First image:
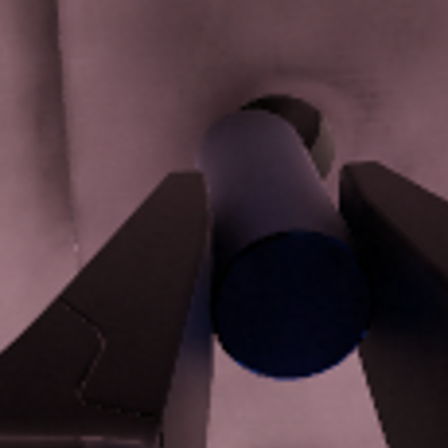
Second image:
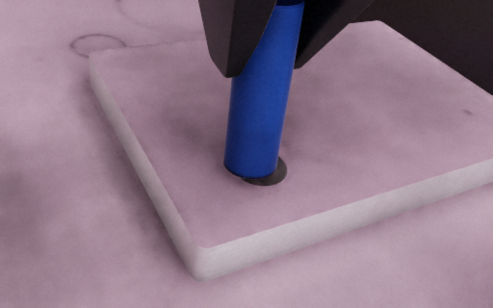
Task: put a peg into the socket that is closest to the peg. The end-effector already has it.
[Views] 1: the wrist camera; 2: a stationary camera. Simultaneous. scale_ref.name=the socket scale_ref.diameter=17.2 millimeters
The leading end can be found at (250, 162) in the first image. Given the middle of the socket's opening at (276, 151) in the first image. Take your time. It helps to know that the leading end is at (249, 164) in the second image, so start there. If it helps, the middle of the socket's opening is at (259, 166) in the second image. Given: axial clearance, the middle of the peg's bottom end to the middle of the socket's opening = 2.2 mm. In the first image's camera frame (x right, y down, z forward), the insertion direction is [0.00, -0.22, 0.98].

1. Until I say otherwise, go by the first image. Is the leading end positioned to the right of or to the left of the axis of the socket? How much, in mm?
4.0 mm left

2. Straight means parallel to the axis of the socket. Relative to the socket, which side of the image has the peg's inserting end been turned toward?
Left

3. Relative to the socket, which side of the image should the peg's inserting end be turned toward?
Right

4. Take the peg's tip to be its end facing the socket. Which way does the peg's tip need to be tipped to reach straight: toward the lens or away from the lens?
Toward the lens, by 6°.

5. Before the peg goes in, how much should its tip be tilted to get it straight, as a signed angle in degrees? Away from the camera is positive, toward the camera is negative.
-6°
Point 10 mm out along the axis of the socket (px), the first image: (283, 178)
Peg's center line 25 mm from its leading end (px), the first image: (267, 221)
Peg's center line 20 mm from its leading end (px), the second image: (257, 105)
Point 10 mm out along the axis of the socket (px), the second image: (264, 140)
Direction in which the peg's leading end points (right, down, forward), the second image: [-0.11, 0.83, 0.55]
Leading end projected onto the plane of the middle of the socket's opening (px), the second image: (248, 170)
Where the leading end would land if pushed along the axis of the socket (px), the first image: (249, 156)

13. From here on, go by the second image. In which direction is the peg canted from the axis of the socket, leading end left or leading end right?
Right

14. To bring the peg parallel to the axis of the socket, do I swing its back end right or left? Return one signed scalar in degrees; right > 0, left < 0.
3

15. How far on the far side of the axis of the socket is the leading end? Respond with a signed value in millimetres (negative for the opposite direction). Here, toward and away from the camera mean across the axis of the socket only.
-2.8
